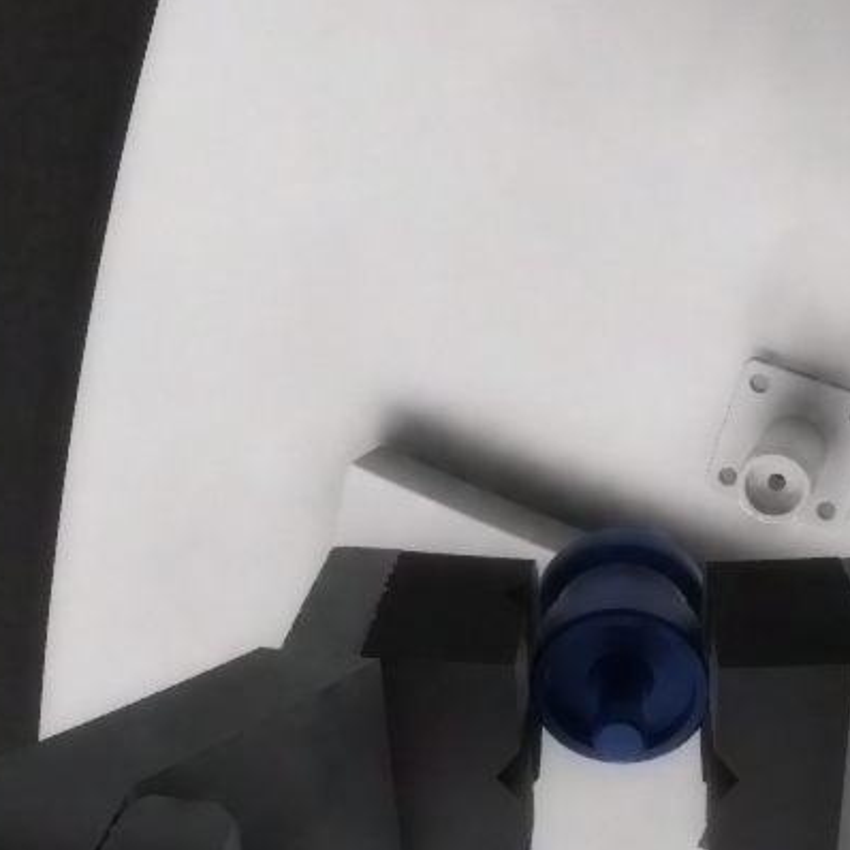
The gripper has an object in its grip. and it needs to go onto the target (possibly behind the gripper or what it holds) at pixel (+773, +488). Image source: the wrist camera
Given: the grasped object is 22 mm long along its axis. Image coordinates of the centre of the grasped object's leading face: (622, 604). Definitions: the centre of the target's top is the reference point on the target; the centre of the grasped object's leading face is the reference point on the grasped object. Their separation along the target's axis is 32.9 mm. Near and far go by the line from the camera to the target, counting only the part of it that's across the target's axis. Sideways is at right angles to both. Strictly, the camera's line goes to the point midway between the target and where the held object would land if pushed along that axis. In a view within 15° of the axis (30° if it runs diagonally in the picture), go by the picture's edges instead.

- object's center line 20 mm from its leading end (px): (619, 724)
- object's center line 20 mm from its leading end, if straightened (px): (542, 718)
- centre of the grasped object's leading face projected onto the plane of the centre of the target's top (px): (706, 482)
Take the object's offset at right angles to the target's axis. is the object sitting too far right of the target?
no
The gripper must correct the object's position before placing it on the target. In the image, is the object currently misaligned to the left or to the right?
To the left
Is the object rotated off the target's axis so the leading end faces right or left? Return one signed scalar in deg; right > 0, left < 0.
-13
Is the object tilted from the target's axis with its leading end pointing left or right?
left
